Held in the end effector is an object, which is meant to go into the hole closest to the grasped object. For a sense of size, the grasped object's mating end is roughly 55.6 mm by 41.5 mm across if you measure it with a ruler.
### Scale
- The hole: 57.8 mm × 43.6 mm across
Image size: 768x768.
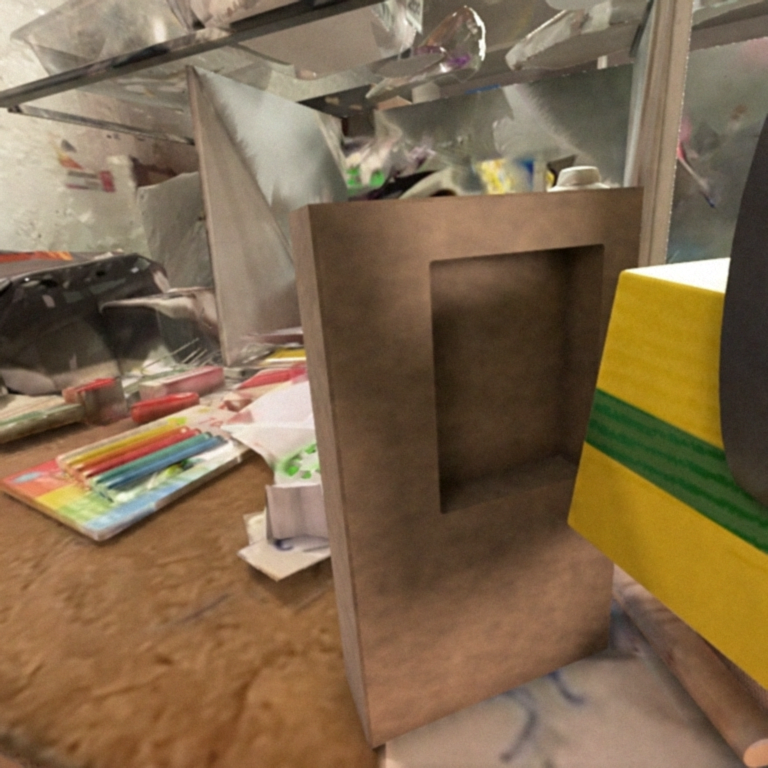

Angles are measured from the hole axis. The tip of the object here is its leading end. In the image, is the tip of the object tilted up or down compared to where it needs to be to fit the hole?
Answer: up
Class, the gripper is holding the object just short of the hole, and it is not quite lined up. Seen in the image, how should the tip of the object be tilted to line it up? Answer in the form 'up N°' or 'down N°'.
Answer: down 5°
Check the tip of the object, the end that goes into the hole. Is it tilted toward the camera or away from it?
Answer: Toward the camera
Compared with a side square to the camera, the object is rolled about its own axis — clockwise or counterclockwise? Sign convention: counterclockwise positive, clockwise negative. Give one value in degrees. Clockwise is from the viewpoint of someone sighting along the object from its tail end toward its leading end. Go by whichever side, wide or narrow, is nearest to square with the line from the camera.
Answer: +25
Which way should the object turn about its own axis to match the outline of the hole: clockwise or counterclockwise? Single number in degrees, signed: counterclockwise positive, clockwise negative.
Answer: +1
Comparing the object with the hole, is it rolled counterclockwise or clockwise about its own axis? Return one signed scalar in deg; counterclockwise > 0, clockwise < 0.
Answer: -1
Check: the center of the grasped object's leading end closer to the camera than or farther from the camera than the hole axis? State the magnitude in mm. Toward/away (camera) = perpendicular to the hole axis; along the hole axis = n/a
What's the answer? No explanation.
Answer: farther, 21.2 mm
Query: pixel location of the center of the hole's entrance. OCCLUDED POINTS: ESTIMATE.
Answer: (521, 381)
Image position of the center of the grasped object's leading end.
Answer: (657, 392)
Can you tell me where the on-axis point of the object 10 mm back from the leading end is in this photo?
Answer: (704, 412)
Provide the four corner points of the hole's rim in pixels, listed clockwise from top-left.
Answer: (428, 260), (604, 243), (591, 473), (440, 515)
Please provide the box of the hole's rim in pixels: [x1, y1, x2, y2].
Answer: [428, 243, 604, 515]
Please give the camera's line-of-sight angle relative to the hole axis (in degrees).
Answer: 39 degrees
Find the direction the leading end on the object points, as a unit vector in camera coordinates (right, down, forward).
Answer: [-0.45, -0.38, 0.81]
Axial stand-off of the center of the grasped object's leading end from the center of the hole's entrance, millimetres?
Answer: 16.7 mm
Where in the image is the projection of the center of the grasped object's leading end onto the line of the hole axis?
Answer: (571, 402)
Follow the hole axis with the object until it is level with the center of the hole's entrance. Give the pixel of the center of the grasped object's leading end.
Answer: (599, 374)
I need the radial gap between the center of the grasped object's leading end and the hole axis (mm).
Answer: 22.6 mm
